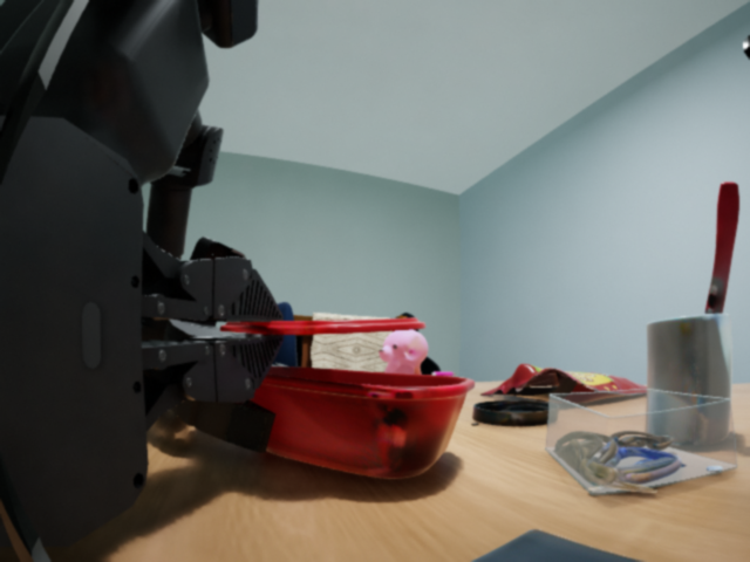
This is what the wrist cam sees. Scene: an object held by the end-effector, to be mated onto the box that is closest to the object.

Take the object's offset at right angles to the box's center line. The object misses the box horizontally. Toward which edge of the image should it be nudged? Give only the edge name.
right

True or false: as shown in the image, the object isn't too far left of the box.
False

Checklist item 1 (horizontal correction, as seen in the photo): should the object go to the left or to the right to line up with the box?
Right

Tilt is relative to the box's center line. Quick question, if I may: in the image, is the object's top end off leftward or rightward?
It is off 5° leftward.

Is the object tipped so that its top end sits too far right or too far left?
left

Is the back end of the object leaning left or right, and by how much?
Left, 5°

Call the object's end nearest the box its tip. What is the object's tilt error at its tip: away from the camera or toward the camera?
The tip is off by 5° away from the camera.

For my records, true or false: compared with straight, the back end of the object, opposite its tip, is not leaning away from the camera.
True

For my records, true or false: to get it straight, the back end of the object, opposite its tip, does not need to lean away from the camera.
False
